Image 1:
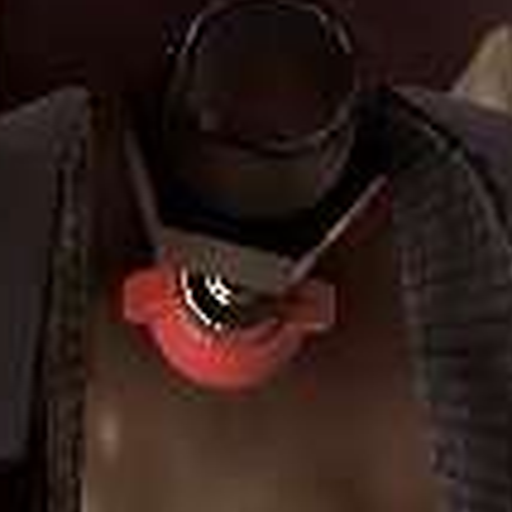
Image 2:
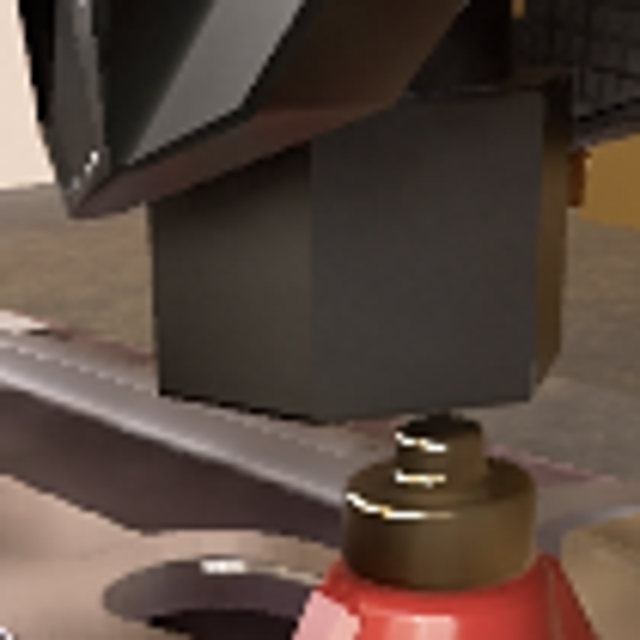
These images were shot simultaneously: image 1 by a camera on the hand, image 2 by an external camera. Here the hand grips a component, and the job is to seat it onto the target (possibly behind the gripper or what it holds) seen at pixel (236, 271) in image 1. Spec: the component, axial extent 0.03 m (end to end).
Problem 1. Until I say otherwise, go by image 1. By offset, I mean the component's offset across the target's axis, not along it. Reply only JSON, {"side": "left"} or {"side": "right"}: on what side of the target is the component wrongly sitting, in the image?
{"side": "right"}

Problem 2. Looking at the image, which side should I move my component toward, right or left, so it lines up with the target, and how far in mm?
Left, 1 mm

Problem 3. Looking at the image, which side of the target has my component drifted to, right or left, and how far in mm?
Right, 1 mm

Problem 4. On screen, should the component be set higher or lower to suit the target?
lower

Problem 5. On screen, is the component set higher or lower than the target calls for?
higher

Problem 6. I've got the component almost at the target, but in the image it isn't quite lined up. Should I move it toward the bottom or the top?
bottom
